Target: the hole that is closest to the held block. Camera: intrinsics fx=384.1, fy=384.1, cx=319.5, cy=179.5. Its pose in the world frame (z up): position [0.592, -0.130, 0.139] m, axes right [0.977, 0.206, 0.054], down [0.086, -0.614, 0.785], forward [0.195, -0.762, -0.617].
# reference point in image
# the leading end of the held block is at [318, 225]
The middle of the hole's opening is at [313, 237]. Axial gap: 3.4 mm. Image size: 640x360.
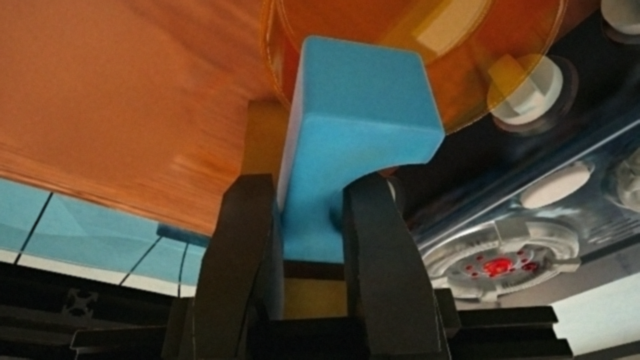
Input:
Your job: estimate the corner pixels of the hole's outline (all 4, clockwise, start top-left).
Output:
[268, 197], [354, 205], [362, 281], [264, 276]

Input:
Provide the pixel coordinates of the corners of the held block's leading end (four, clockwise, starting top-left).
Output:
[277, 188], [356, 195], [364, 266], [273, 260]

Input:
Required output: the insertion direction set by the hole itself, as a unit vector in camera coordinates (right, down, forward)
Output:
[-0.21, 0.61, 0.76]

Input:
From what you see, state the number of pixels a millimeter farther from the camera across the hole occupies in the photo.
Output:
2.4

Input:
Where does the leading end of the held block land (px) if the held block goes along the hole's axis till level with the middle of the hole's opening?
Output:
[316, 230]

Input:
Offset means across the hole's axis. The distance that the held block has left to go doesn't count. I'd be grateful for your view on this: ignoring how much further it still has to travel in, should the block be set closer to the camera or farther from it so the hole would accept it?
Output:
closer

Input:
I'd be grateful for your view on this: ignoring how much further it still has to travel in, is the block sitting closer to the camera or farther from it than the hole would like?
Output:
farther

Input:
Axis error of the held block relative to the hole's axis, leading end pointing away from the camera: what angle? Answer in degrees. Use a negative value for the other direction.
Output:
1

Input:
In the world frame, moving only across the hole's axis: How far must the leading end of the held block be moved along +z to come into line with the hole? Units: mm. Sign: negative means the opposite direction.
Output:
3.2

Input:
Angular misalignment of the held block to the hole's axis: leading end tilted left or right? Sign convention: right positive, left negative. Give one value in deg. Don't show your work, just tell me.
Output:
1

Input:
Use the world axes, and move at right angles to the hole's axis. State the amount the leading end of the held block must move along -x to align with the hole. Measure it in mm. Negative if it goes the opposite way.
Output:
1.4

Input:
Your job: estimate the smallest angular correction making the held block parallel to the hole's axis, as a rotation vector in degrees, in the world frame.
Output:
[0, 0, -1]

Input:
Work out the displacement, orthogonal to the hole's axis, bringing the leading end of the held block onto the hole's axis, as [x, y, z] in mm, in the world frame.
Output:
[-1.4, 0.0, 3.2]

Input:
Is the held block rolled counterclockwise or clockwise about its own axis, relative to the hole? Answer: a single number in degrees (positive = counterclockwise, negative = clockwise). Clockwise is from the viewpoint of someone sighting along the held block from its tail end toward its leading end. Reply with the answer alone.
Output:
-1
